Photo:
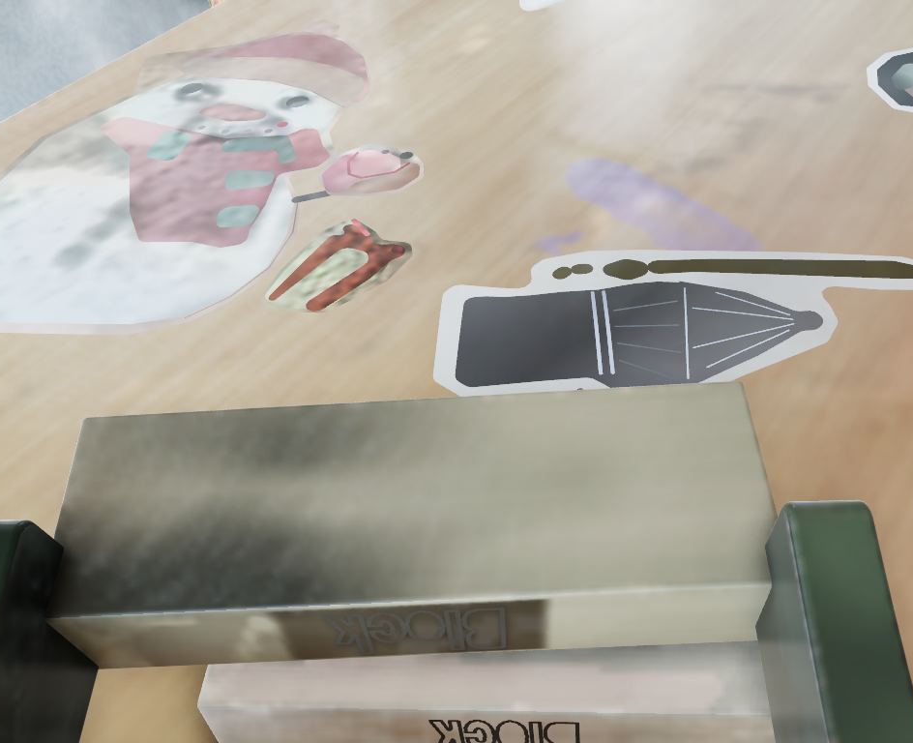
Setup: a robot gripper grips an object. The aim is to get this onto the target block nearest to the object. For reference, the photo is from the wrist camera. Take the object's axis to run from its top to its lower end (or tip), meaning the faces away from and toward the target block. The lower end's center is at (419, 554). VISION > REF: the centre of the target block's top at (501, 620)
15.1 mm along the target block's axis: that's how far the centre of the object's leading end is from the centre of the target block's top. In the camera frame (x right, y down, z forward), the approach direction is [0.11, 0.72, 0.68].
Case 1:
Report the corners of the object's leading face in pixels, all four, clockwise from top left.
(124, 480), (722, 448), (766, 641), (84, 671)
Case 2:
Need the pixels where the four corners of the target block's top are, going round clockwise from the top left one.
(238, 541), (790, 538), (832, 720), (191, 708)
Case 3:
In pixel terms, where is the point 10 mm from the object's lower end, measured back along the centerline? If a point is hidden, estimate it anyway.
(411, 513)
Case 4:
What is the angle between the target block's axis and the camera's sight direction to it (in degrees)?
32
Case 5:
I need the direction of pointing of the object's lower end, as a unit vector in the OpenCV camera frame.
[0.07, 0.60, 0.80]
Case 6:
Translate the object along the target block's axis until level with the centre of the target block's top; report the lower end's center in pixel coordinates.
(434, 624)
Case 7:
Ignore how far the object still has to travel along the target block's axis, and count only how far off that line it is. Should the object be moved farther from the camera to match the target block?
No
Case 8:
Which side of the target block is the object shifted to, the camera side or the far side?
The far side, 1 mm.
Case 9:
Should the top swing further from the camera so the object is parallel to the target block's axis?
Yes
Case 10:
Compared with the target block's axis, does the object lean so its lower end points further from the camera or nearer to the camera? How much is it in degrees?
10° further
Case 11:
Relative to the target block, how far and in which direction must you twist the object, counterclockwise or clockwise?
Twist it 5° clockwise.
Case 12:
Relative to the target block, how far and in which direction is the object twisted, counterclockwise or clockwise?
It's twisted 5° counterclockwise.
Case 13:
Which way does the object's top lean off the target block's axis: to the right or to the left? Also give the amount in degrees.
1° right
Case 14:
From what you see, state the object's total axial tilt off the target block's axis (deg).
10
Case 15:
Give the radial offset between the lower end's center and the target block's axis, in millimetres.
8
